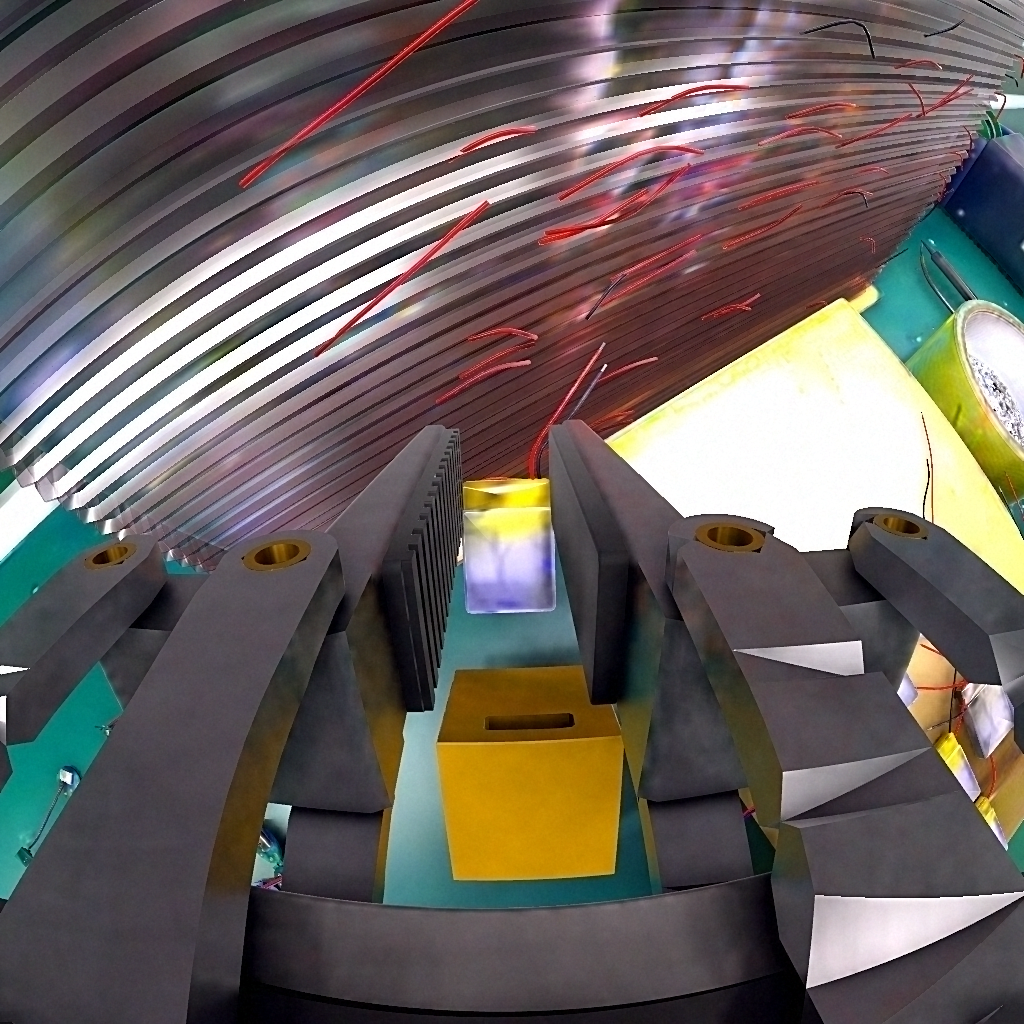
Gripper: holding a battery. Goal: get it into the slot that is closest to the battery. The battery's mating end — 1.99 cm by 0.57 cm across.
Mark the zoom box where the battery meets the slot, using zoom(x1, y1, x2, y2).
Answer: zoom(270, 340, 780, 850)
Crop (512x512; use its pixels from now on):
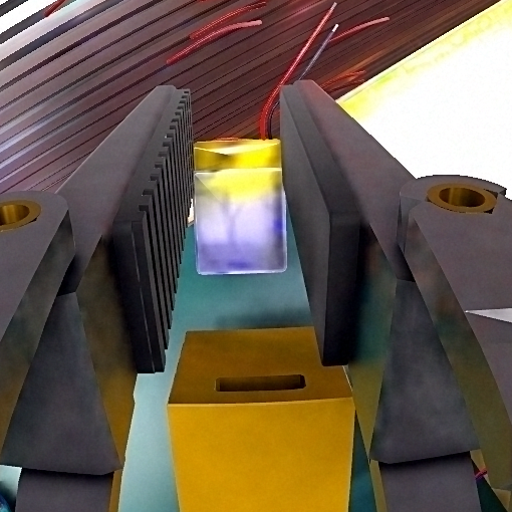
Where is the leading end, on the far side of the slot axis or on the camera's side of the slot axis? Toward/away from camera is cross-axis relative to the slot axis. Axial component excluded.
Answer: far side
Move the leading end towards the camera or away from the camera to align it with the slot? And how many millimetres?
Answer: 1.6 mm towards
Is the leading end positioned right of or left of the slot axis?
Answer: left
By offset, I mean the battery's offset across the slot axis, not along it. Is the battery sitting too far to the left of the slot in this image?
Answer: Yes
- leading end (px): (242, 271)
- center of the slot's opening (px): (260, 383)
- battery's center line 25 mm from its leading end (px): (237, 159)
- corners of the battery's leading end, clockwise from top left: (198, 268), (285, 266), (287, 273), (196, 275)
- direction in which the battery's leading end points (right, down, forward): [0.04, 0.99, 0.11]
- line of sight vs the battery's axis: 73°
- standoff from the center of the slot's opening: 28.1 mm
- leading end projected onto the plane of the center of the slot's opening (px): (246, 380)
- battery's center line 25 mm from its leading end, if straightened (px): (237, 159)
